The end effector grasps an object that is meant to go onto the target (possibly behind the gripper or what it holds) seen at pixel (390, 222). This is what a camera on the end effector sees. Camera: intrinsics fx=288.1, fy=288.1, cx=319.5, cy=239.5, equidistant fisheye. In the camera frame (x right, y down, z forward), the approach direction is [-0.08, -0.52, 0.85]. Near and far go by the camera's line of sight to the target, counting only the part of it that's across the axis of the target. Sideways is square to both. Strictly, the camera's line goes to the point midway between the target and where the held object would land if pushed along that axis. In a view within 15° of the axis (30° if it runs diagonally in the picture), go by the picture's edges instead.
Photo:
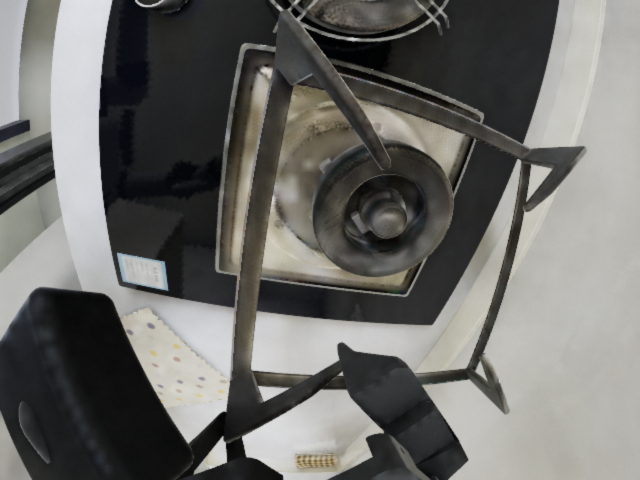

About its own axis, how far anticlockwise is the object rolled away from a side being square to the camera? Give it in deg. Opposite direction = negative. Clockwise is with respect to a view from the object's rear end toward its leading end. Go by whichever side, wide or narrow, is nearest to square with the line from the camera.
18
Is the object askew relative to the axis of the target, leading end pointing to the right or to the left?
Left
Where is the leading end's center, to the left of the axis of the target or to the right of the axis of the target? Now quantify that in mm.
Left, 2 mm
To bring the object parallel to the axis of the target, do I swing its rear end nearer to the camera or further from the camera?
Further
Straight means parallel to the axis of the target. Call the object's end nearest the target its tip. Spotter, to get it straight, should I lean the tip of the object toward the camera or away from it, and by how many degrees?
Toward the camera, 13°
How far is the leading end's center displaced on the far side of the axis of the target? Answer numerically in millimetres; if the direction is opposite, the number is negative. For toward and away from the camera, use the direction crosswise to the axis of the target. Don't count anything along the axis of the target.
3
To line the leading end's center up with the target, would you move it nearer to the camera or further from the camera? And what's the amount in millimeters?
Nearer, 3 mm
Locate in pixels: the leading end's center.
[407, 258]
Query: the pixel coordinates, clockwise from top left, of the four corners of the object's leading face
[275, 60], [532, 149], [471, 378], [230, 382]
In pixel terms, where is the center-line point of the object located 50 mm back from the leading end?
[448, 280]
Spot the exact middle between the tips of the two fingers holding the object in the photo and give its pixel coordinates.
[283, 388]
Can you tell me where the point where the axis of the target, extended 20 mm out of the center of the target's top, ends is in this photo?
[397, 235]
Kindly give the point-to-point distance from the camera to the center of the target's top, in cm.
23.8 cm
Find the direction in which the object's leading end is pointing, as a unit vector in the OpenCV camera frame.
[-0.18, -0.19, 0.97]
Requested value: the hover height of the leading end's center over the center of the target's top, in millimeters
46 mm
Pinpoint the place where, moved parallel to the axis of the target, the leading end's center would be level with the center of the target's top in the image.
[389, 226]
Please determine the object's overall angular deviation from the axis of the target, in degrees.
21°
